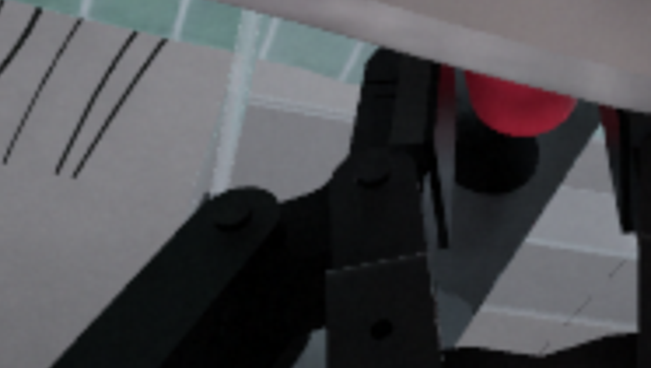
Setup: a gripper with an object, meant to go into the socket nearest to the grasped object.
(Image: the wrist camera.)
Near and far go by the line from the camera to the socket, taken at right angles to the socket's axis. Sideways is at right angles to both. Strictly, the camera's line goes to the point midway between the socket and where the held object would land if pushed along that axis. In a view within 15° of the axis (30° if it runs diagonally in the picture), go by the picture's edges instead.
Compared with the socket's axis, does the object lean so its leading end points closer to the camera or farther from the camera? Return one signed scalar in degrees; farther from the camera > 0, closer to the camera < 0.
10.4
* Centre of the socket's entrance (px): (484, 143)
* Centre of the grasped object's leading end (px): (524, 96)
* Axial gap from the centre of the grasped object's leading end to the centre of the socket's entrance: 19.1 mm
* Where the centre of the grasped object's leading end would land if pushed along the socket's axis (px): (494, 151)
